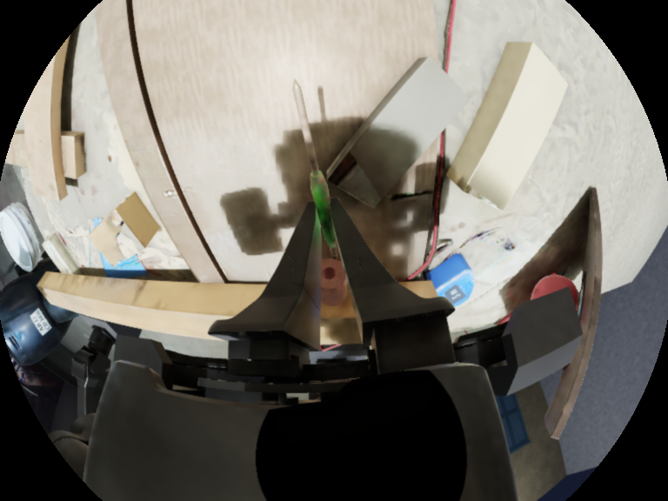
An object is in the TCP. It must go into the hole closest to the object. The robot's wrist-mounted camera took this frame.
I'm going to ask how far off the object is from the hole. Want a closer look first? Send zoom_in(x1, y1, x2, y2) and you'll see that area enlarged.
zoom_in(290, 190, 390, 290)
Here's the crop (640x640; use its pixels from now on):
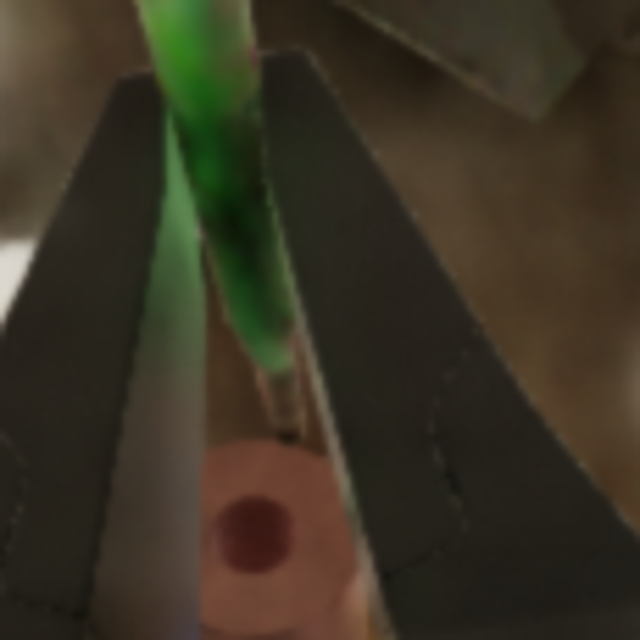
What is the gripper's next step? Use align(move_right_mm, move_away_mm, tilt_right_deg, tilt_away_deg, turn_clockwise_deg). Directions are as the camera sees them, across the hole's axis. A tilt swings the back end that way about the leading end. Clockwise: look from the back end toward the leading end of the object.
align(-5.2, 0.1, 4, -1, 0)
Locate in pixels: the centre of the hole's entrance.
(253, 534)
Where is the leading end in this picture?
(290, 434)
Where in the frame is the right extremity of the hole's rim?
(297, 529)
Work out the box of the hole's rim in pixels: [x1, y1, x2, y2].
[210, 496, 297, 573]
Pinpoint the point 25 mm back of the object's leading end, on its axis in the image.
(258, 291)
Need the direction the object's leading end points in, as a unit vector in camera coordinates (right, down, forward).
[0.12, 0.55, 0.83]
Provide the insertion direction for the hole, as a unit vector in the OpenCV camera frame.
[0.05, 0.54, 0.84]
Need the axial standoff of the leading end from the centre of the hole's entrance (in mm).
21.7 mm
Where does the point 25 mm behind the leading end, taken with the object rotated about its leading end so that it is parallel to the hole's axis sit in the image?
(279, 292)
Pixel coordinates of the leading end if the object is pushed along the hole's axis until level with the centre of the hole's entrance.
(298, 530)
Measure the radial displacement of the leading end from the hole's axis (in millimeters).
5.2 mm
